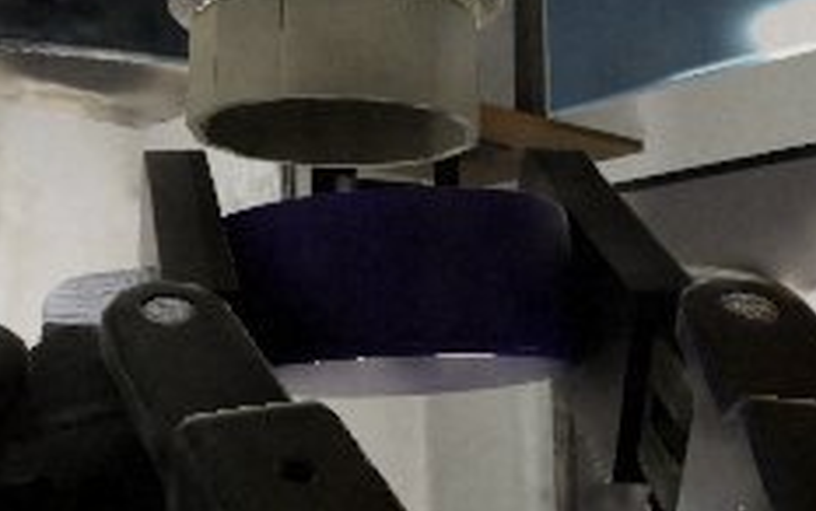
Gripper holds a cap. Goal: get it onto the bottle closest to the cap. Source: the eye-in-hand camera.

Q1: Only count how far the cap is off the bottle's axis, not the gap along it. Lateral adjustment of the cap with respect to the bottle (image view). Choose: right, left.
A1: Left
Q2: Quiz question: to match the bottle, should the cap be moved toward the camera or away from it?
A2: Away from it
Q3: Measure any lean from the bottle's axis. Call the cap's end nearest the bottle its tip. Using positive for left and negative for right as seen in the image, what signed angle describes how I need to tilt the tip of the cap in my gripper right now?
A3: -5°
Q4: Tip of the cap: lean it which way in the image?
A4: Right
